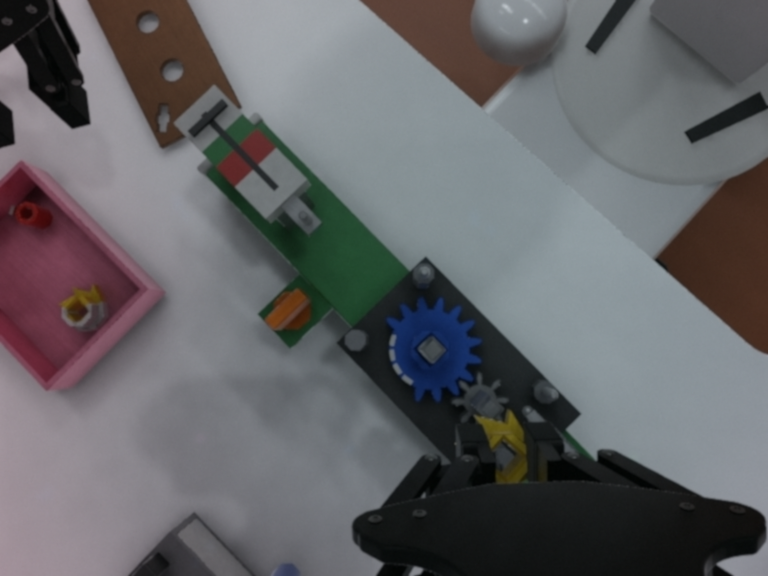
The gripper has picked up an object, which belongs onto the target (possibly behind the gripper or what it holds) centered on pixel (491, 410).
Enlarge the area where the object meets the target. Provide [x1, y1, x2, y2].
[410, 380, 550, 520]
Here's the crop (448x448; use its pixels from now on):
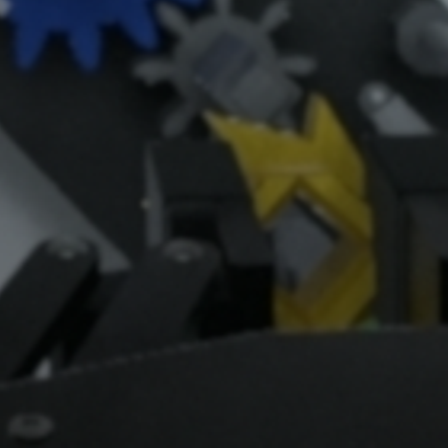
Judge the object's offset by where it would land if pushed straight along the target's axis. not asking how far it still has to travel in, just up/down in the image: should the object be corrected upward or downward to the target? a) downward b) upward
b
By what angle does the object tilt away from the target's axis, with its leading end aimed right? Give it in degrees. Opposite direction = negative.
0
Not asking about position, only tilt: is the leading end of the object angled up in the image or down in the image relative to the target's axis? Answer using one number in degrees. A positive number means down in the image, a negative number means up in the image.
4
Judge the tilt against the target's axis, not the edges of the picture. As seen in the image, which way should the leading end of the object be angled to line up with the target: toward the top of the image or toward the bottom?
top
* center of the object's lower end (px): (284, 236)
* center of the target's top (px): (260, 96)
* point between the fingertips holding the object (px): (295, 214)
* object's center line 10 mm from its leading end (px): (299, 247)
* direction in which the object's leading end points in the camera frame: [0.04, 0.15, 0.99]
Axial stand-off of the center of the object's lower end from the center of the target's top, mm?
Hard to tell from nearly end-on: roughly 23 to 48 mm. A look from the side would settle it.
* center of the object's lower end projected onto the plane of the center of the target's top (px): (251, 195)
